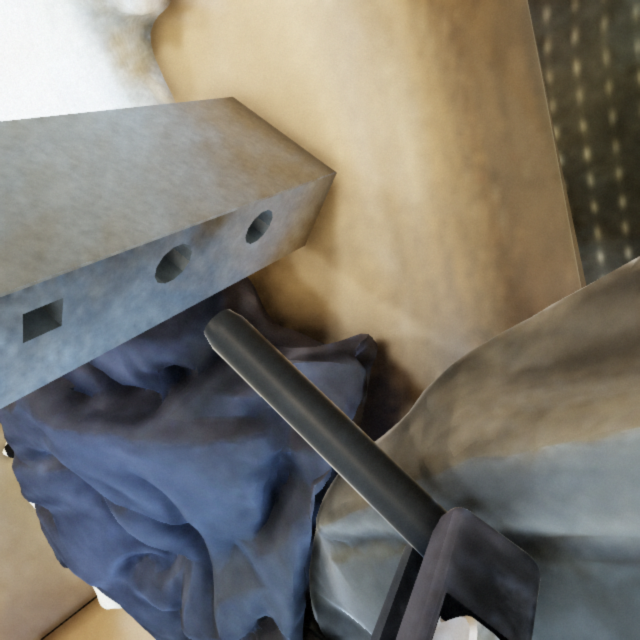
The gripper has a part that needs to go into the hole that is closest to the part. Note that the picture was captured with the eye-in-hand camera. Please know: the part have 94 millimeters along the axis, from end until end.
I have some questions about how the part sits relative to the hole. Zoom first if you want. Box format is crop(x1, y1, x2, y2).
crop(120, 200, 370, 450)
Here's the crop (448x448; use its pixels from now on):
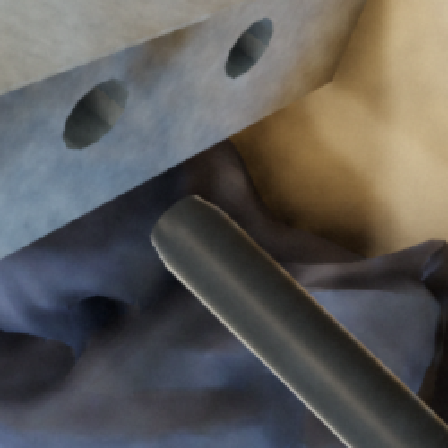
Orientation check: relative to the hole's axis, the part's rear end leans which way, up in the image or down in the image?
Down
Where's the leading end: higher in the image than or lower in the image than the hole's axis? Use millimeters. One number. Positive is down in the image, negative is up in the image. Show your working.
Leading end at [174, 219], hole at [96, 114]
Gap along the axis ≈ 18.9 mm
Pushed straight in, it lands at [81, 140]
Its miss has a component of 29.3 px down in the image
Scale that way ≈ 6.89 px/mm
Offset = 29.3 / 6.89 = 4.3 mm
Answer: +4.3
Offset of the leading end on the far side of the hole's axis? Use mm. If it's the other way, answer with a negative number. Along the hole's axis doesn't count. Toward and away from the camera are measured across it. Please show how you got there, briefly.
Leading end at [174, 219], hole at [96, 114]
Gap along the axis ≈ 18.9 mm
Pushed straight in, it lands at [81, 140]
Its miss has a component of 6.5 px away from the camera
Scale that way ≈ 3.39 px/mm
Offset = 6.5 / 3.39 = 1.9 mm
Answer: +1.9
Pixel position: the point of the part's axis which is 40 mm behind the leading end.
[377, 417]
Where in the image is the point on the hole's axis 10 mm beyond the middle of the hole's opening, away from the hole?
[145, 155]
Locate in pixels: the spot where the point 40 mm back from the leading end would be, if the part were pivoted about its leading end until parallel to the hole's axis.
[390, 402]
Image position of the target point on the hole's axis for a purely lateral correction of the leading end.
[190, 193]
